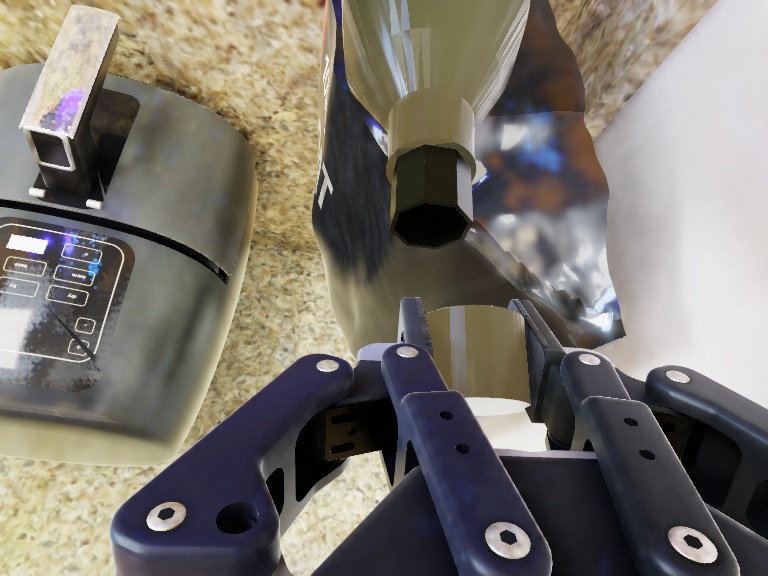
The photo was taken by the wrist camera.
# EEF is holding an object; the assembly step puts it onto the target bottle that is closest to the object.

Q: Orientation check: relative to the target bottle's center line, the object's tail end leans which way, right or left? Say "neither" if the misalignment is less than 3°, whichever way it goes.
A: neither
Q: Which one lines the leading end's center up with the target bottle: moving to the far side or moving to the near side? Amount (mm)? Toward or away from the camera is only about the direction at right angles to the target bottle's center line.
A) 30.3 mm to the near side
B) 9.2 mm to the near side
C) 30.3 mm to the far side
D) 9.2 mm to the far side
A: B
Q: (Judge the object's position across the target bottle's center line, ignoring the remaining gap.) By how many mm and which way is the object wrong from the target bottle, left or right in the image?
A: 11.4 mm right
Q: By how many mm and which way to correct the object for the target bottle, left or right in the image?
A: 11.4 mm left
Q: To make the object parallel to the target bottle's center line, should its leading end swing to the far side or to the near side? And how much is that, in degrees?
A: far side, 7.1°
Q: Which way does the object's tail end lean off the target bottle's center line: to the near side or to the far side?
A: far side
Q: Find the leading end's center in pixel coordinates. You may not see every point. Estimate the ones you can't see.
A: (469, 322)
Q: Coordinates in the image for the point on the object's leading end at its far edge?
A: (468, 337)
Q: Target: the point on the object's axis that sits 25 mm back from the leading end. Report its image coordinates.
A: (473, 405)
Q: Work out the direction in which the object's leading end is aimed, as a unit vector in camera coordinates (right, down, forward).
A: [0.02, -0.93, 0.37]
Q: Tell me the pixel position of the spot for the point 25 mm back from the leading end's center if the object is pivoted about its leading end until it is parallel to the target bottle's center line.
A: (472, 403)
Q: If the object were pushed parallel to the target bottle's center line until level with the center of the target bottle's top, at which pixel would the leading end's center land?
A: (466, 241)
